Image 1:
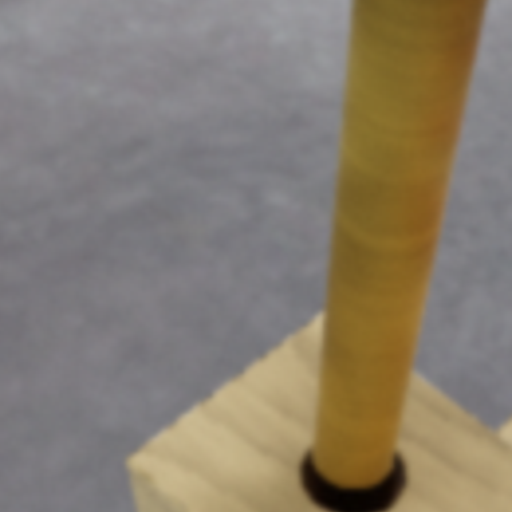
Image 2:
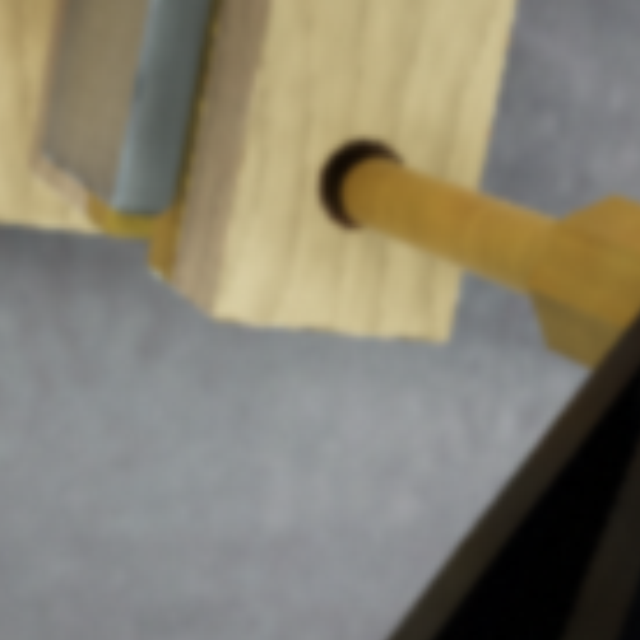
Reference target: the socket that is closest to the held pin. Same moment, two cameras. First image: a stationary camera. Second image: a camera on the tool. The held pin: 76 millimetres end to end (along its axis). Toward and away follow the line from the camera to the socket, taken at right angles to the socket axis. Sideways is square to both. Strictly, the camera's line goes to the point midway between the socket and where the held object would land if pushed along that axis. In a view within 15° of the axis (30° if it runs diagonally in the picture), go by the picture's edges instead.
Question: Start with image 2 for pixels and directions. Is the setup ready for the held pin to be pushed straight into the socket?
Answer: Not yet. Swing the held pin's back end 3 deg toward the bottom of the picture, pivoting on its leading end. Then slide it straight in.
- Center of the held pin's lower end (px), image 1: (351, 464)
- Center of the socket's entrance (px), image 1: (354, 474)
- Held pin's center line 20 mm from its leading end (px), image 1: (378, 276)
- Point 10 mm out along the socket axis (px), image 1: (361, 388)
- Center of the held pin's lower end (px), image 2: (369, 190)
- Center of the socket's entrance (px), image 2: (362, 185)
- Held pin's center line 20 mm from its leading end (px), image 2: (468, 229)
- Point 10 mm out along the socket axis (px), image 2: (407, 209)
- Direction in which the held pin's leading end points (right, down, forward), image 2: [-0.54, -0.18, 0.82]
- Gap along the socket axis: 1.2 mm
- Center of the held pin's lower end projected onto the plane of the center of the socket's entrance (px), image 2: (364, 187)
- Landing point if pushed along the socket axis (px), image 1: (350, 473)
